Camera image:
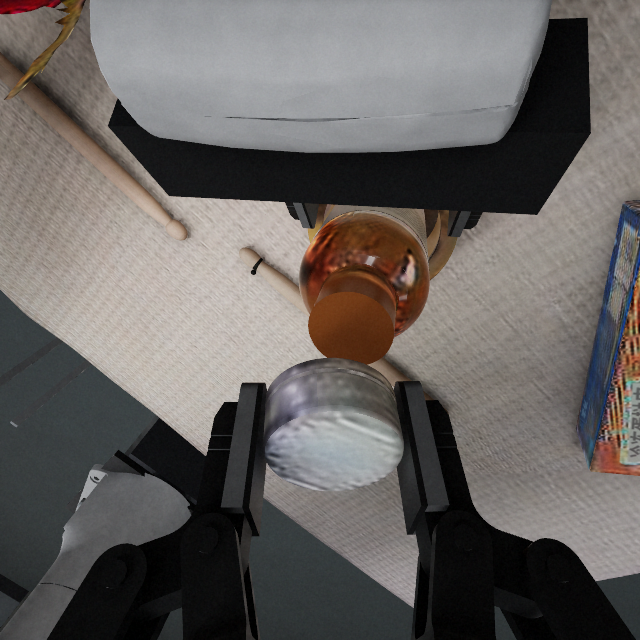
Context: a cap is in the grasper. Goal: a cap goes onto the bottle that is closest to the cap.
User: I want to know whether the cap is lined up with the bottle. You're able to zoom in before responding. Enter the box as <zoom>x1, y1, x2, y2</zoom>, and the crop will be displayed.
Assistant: <zoom>210, 260, 470, 520</zoom>
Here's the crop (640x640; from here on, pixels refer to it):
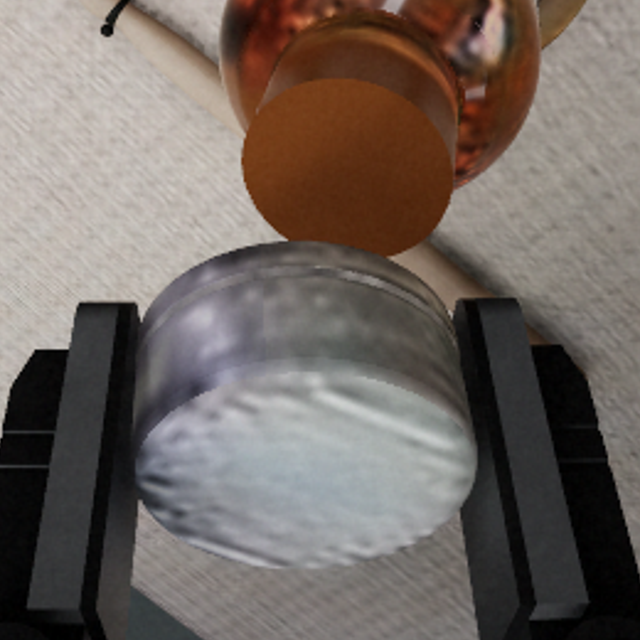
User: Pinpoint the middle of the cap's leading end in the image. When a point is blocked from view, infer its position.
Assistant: (295, 354)
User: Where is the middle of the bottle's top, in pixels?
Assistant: (344, 174)
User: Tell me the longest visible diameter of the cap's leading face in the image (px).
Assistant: 320 px
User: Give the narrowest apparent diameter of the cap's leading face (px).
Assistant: 209 px
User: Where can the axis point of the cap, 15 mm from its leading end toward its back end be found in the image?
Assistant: (299, 455)
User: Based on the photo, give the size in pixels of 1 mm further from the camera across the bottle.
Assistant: 5.3
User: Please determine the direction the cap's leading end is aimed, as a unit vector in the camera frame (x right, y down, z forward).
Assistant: [-0.01, -0.62, 0.78]
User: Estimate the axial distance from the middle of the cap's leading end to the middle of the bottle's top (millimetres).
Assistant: 38.7 mm
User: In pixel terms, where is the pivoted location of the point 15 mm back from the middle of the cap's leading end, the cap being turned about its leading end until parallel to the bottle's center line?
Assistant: (269, 440)
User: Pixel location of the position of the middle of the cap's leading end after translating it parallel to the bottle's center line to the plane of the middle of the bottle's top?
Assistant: (345, 193)
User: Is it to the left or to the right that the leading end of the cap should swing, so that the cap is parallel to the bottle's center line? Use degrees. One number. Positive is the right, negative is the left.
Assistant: 15
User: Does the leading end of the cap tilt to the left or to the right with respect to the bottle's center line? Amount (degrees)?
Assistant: left, 15°
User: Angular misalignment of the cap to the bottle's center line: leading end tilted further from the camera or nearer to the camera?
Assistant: nearer
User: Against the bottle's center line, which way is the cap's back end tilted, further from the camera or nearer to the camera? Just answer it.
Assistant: further
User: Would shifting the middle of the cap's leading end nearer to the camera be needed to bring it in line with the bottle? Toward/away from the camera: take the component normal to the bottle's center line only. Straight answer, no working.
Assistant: yes
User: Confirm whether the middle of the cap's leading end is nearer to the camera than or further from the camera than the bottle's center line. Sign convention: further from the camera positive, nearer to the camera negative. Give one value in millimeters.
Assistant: 3.3
